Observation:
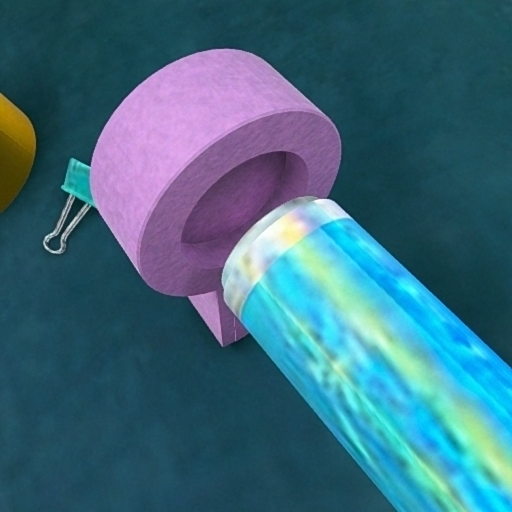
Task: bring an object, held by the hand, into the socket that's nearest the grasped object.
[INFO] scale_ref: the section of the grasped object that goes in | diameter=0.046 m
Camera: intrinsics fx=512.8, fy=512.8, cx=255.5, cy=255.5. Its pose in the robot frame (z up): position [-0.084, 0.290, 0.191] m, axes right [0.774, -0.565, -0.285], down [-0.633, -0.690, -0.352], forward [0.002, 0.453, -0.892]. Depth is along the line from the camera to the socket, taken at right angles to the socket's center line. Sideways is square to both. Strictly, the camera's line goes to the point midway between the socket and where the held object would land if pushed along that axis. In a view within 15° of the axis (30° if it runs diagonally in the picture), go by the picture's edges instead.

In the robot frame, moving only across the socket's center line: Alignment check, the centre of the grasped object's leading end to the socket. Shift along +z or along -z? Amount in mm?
0.4 mm -z

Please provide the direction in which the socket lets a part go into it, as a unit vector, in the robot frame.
[0.00, 1.00, 0.00]

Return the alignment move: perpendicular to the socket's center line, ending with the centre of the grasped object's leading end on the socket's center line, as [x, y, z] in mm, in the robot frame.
[0.4, 0.0, -0.4]

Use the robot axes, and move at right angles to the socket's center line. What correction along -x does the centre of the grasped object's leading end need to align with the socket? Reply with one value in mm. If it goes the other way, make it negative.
-0.4

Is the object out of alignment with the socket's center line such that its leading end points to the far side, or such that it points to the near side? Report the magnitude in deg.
3 degrees to the near side

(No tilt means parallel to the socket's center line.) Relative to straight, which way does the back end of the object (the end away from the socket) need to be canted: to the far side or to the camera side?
Camera side

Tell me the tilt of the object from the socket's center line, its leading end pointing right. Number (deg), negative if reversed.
-2

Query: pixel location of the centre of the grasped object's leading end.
(272, 245)

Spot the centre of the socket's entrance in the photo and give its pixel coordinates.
(247, 214)

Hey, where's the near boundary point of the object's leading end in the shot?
(253, 222)

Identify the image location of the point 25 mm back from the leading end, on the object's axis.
(325, 301)

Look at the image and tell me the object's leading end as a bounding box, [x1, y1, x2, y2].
[219, 194, 322, 291]

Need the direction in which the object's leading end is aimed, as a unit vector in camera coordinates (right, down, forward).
[-0.61, -0.68, 0.41]

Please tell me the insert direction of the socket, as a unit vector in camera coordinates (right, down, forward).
[-0.57, -0.69, 0.45]

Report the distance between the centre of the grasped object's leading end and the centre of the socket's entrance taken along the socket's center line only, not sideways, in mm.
14.9

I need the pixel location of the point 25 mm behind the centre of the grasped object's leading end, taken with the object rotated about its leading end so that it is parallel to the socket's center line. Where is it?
(322, 303)

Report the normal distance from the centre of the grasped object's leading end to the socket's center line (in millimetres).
0.6
